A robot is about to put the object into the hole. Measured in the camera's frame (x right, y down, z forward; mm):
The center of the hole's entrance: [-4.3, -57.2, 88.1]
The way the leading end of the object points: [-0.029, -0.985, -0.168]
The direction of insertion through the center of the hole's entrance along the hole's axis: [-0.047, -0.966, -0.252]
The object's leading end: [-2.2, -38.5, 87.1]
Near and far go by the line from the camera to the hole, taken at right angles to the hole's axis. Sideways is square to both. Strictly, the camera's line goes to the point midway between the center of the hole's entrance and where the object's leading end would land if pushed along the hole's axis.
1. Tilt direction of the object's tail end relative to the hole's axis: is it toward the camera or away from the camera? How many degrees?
Toward, 5.0°

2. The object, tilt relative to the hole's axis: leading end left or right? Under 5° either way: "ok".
ok

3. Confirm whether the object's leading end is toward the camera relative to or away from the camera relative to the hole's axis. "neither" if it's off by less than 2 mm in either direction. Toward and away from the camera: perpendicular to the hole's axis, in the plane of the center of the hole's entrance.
Toward

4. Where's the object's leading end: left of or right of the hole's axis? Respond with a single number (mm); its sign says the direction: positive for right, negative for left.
1
